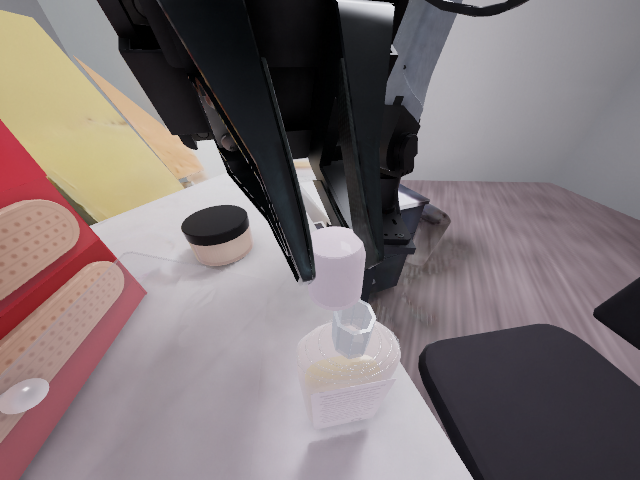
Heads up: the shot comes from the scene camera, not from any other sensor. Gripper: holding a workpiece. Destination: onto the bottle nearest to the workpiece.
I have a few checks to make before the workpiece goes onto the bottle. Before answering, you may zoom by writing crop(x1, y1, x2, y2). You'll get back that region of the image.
crop(280, 230, 440, 390)
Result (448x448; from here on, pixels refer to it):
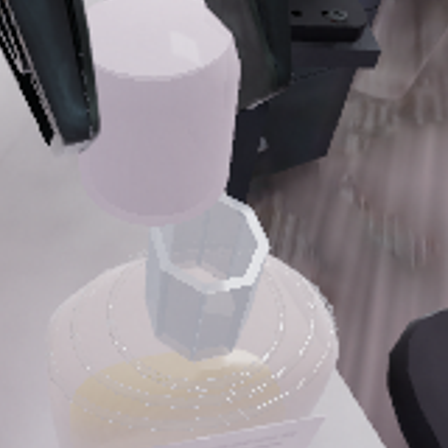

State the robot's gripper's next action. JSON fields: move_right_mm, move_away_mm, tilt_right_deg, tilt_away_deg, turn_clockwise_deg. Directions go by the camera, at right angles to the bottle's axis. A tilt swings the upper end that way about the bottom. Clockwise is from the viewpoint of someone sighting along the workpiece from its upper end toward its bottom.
{"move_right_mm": 8.9, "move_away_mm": -5.3, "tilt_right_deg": 4, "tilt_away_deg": -4, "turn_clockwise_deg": 0}
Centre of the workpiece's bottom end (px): (153, 164)
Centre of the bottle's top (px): (208, 236)
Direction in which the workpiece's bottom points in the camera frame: [0.05, 0.84, 0.53]
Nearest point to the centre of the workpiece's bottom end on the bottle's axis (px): (214, 205)
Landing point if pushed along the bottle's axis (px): (151, 195)
